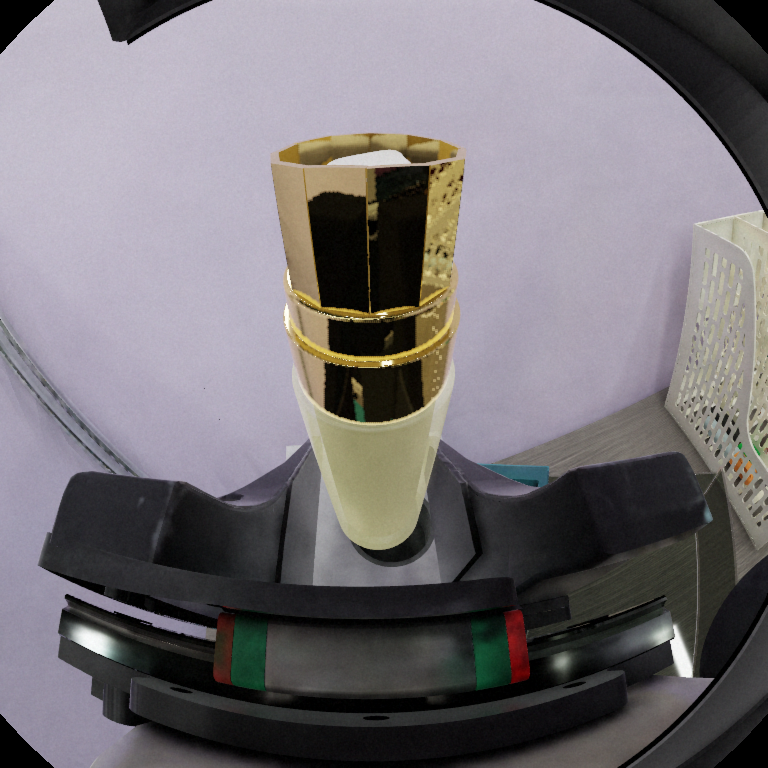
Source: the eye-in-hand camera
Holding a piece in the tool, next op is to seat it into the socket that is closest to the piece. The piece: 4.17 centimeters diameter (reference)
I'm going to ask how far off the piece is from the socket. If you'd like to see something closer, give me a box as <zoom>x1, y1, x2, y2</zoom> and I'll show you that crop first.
<zoom>200, 320, 550, 670</zoom>
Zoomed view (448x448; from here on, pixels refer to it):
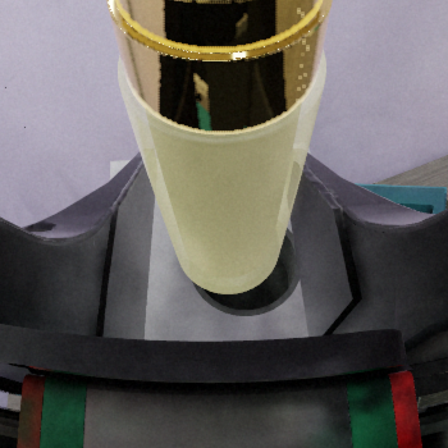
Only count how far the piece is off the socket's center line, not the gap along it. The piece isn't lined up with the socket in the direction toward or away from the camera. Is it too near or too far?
Too far
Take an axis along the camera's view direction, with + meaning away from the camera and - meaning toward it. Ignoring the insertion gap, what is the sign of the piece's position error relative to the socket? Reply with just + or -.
+
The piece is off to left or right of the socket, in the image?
Left
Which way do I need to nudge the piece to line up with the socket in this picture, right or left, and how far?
Right, 7.1 mm
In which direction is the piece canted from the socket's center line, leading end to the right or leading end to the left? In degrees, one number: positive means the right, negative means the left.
-1
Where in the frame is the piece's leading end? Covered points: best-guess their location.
(228, 246)
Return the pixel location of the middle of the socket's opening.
(245, 261)
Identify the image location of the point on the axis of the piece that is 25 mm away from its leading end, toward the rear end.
(227, 223)
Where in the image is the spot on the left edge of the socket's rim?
(194, 262)
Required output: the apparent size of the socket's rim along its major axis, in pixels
101 px
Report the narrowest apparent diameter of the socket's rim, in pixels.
93 px
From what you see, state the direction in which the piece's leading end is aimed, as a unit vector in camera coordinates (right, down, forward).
[0.00, 0.65, 0.76]
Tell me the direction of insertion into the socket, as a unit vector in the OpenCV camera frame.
[0.01, 0.65, 0.76]
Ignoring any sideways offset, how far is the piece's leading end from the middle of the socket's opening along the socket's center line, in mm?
9.1 mm
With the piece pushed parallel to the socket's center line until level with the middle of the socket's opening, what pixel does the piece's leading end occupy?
(228, 253)
